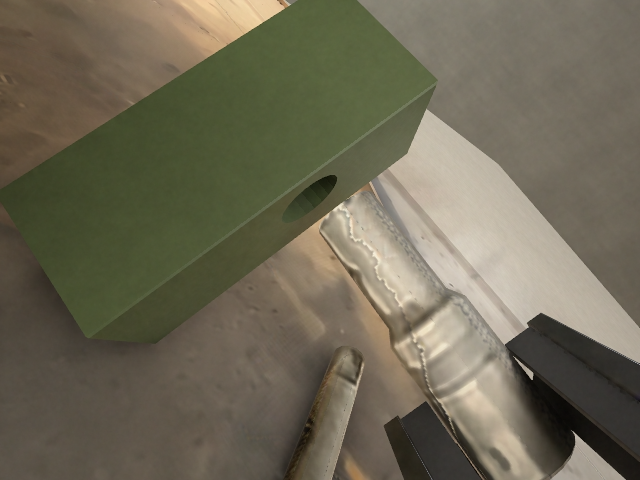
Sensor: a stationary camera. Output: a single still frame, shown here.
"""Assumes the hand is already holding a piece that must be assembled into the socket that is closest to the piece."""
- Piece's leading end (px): [344, 210]
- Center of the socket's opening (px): [309, 199]
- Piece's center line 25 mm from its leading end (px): [400, 285]
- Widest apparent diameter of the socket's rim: 70 px
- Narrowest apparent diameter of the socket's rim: 21 px
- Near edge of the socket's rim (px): [301, 191]
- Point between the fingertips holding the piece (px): [484, 401]
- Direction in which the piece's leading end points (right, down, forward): [-0.57, -0.79, 0.21]
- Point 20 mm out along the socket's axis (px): [356, 255]
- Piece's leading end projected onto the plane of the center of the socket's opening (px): [324, 187]
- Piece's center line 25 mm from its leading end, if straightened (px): [405, 282]
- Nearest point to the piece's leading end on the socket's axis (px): [329, 222]

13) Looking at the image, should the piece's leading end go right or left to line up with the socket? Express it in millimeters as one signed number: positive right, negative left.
-5.2

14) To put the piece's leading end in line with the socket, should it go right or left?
Left
